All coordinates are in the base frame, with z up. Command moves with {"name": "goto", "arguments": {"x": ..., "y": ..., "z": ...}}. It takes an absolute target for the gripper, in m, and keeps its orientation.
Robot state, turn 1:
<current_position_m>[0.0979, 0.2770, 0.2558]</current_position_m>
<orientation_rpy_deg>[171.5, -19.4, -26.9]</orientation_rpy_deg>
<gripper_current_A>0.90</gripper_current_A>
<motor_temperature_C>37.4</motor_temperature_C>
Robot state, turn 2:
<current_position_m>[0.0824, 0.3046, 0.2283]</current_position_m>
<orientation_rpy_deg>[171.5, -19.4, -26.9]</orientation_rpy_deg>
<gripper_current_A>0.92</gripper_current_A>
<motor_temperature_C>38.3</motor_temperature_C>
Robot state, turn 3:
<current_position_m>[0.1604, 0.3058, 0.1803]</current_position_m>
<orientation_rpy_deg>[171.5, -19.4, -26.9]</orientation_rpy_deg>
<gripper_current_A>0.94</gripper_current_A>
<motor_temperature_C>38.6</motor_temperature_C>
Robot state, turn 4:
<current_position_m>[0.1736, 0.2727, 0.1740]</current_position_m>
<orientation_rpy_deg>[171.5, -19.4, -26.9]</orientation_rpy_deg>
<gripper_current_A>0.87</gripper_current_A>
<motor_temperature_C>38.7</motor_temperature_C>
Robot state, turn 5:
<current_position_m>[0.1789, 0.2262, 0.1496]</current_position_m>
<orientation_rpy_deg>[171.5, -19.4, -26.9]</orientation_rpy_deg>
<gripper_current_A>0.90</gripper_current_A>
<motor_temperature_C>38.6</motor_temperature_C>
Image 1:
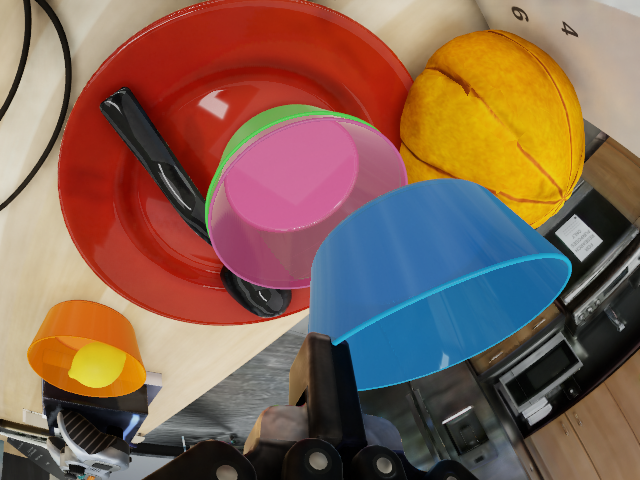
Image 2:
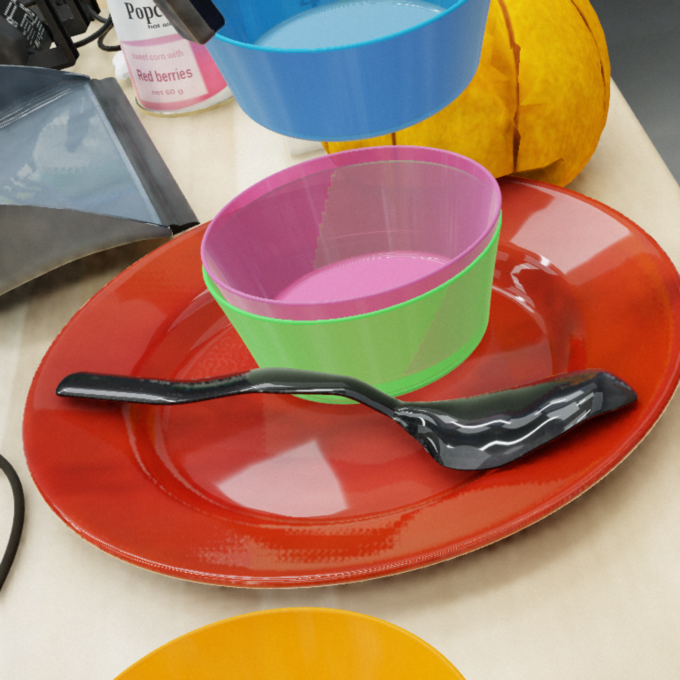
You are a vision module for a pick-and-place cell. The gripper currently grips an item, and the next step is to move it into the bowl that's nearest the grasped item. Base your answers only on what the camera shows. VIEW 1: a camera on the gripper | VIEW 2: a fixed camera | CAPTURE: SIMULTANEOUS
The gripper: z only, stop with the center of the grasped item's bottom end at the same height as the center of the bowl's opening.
{"name": "goto", "arguments": {"x": 0.1789, "y": 0.2262, "z": 0.1022}}
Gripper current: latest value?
0.90 A
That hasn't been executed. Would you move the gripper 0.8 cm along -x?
{"name": "goto", "arguments": {"x": 0.1709, "y": 0.2262, "z": 0.1496}}
